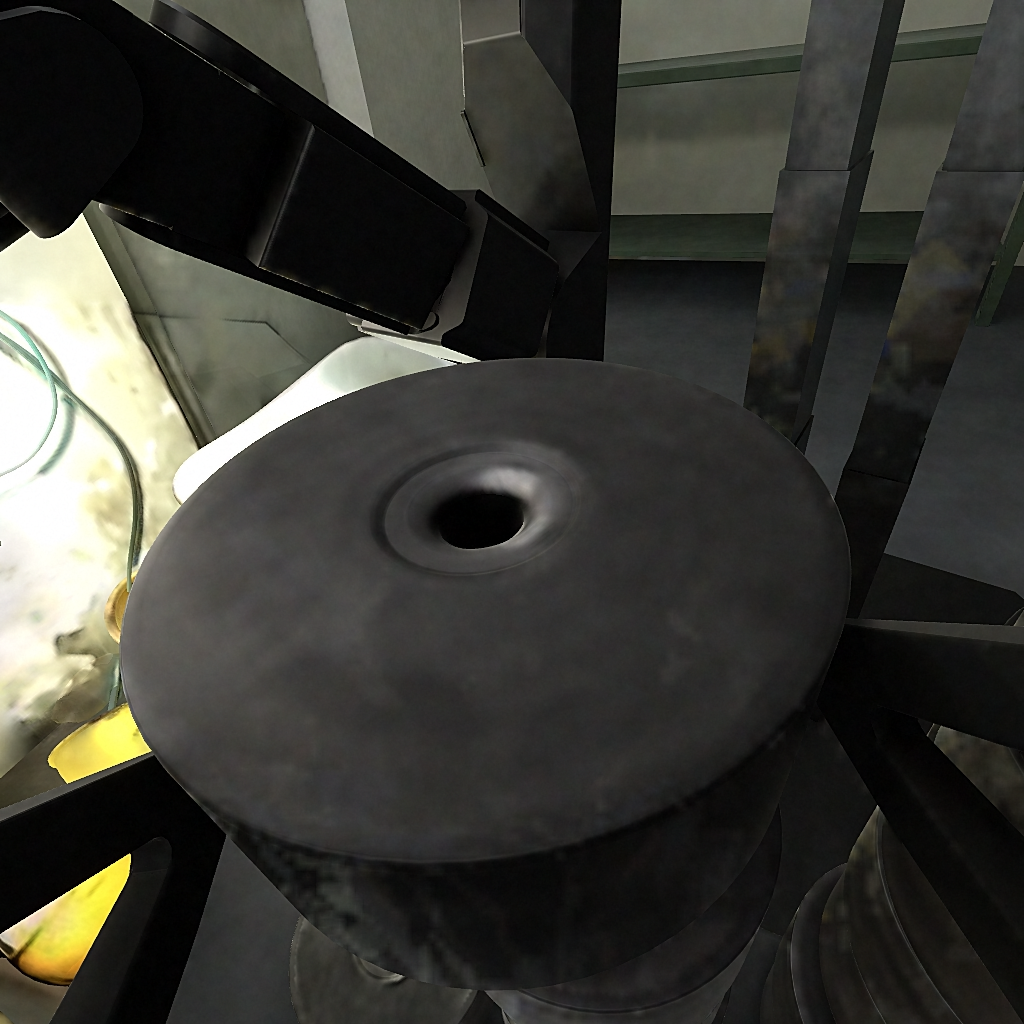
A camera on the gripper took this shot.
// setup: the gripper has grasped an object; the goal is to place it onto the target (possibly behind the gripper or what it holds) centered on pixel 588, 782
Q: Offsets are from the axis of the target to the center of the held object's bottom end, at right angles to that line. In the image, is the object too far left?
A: Yes
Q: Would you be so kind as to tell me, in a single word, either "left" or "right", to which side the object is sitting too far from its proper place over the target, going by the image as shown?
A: left
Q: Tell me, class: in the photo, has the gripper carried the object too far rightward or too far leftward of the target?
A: It has carried it too far leftward.
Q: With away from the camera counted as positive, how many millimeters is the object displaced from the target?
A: -10.0 mm
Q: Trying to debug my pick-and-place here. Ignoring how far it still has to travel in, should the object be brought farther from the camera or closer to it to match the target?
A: Farther
